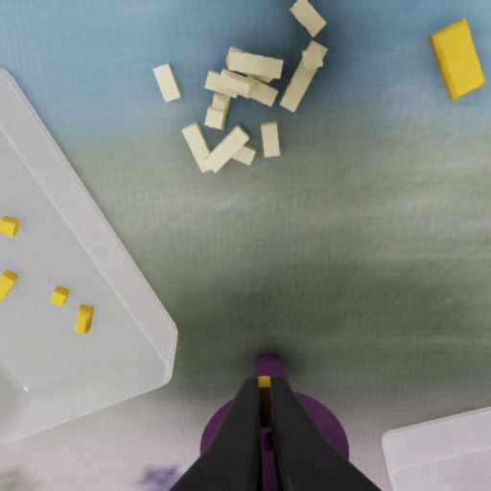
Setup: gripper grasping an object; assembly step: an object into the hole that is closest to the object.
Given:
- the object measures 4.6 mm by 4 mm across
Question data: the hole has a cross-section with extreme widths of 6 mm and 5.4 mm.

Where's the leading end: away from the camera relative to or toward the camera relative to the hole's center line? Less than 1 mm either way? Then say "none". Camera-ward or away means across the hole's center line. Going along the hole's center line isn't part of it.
Toward
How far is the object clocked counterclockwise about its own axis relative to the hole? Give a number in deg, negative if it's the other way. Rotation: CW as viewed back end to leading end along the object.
0
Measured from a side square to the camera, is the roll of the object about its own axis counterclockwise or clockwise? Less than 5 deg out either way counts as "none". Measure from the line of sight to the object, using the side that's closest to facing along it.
none
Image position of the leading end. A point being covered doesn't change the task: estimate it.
(265, 419)
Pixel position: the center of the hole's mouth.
(273, 441)
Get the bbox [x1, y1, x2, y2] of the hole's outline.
[263, 431, 284, 451]
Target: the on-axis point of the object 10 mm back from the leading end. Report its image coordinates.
(264, 387)
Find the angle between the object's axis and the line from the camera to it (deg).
44 deg
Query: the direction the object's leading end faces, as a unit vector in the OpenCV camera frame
[0.05, 0.90, 0.42]
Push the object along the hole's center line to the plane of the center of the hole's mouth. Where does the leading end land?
(267, 458)
